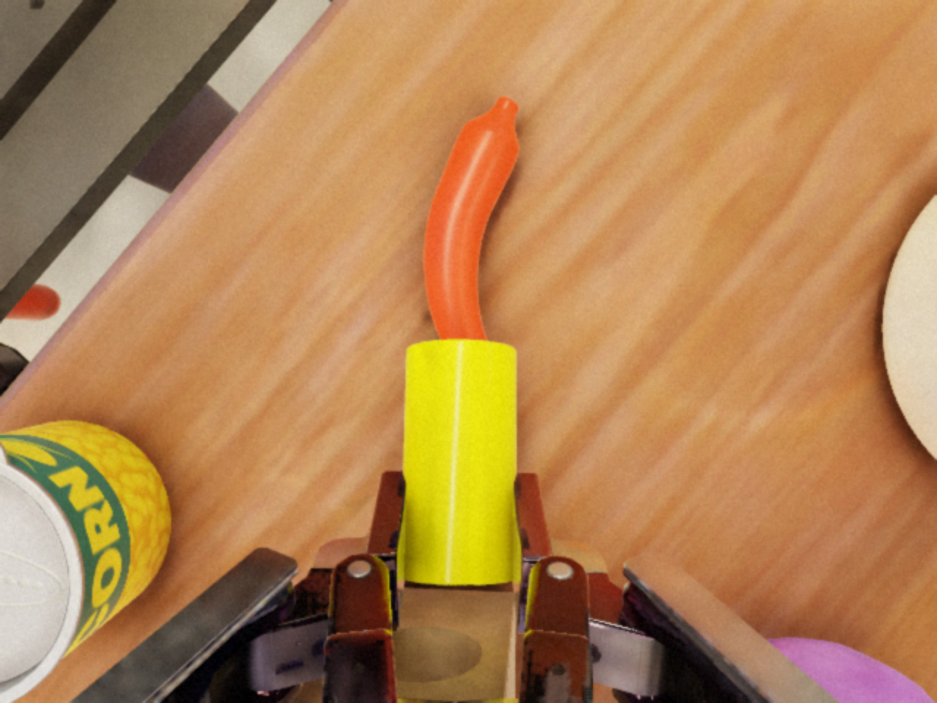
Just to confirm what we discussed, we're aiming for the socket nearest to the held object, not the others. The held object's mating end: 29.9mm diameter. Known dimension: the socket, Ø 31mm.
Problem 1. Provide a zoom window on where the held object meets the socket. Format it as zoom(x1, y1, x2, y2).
zoom(170, 223, 650, 703)
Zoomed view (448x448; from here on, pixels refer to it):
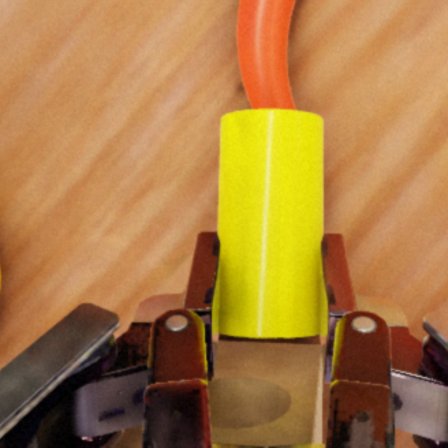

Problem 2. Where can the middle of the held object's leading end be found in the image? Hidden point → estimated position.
(269, 331)

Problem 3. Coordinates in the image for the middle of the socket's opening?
(235, 400)

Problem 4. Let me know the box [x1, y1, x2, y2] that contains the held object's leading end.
[215, 324, 323, 338]

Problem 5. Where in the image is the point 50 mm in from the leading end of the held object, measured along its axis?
(271, 150)

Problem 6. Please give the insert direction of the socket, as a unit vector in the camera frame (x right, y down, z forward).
[0.00, 1.00, 0.04]

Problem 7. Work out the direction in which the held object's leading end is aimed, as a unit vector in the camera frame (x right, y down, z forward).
[-0.01, 0.98, -0.19]

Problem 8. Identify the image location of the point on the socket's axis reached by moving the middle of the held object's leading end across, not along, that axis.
(235, 330)

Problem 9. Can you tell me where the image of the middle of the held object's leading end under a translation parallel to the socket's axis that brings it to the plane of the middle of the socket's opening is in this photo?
(269, 401)

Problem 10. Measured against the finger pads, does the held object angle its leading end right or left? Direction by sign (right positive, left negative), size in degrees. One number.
0

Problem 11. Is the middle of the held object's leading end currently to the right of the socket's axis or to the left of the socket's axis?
right

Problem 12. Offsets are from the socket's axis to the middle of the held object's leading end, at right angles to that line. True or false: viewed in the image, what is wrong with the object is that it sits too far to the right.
True

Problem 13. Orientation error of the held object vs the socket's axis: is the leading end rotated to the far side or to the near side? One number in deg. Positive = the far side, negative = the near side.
-13

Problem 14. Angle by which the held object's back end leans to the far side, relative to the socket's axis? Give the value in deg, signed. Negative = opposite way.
13

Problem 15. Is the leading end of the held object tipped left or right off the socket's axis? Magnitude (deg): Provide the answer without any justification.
left, 1°

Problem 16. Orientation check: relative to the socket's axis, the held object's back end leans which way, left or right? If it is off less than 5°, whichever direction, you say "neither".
neither
